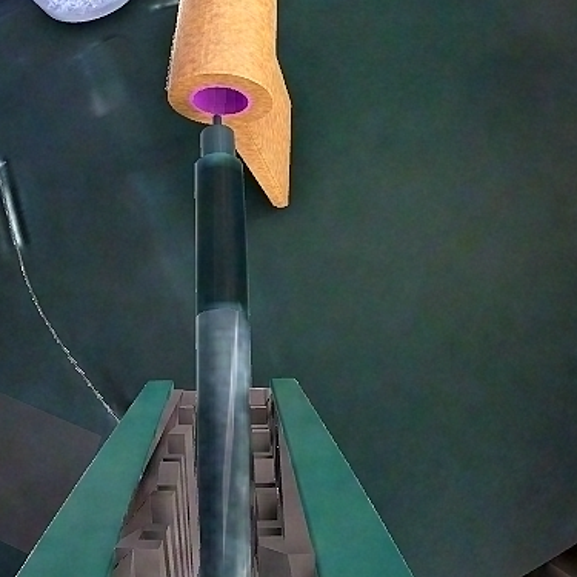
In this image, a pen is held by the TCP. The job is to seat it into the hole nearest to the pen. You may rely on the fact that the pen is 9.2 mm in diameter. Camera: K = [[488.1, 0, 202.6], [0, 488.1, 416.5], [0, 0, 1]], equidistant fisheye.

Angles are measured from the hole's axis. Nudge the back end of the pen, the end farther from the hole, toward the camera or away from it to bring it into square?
Away from it

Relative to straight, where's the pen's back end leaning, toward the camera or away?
It's leaning toward the camera.

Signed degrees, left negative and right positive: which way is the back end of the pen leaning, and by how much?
+5°

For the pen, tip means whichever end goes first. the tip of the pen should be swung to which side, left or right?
right

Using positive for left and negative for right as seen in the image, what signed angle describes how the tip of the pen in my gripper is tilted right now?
5°
